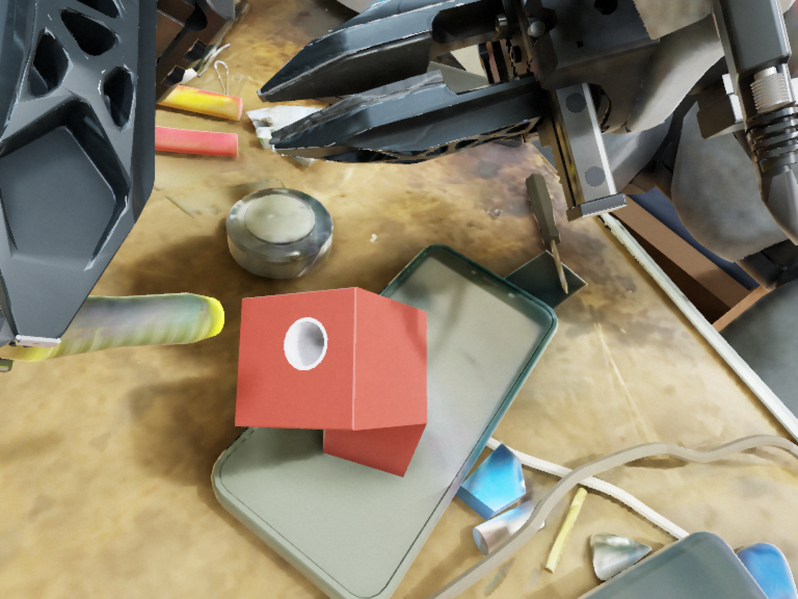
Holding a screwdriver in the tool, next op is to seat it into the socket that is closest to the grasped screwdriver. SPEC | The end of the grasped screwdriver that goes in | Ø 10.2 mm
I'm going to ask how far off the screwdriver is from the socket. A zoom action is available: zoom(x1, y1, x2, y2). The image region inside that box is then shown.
zoom(0, 100, 390, 490)
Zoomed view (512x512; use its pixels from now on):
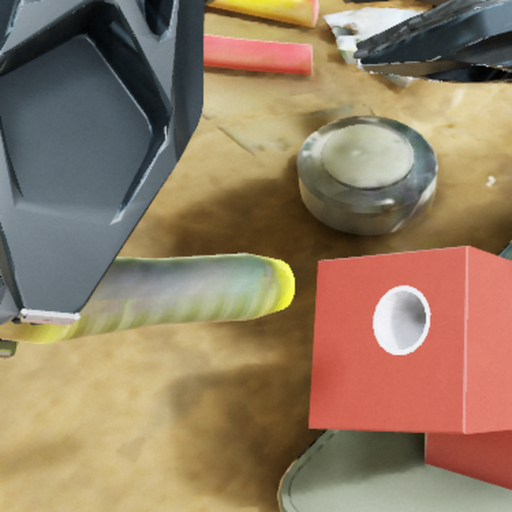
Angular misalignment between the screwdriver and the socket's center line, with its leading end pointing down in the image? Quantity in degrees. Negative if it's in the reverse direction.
-11
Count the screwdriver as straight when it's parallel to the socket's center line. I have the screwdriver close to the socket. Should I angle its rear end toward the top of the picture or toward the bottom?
Top
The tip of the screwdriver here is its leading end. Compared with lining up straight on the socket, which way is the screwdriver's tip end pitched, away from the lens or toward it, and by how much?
Toward the lens, 6°
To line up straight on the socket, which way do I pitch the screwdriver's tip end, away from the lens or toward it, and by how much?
Away from the lens, 6°
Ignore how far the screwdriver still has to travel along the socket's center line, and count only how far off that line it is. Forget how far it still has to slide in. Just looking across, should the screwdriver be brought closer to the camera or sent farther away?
closer
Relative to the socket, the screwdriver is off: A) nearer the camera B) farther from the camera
B
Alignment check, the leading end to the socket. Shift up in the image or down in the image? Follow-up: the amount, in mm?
3 mm down
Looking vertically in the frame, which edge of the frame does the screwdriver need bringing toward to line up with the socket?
The bottom edge
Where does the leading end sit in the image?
(278, 284)
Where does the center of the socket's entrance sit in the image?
(401, 320)
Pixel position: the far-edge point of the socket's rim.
(377, 316)
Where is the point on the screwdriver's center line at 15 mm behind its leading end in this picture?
(190, 289)
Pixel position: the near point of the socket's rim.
(425, 324)
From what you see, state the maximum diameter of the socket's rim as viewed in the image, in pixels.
60
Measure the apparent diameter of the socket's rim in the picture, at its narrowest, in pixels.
48
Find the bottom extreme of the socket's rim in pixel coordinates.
(395, 350)
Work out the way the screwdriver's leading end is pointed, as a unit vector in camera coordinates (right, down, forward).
[0.56, -0.02, 0.83]
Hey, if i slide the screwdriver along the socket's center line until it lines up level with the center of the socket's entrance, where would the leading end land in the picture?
(396, 306)
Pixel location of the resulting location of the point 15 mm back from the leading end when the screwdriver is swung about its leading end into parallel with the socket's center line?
(199, 270)
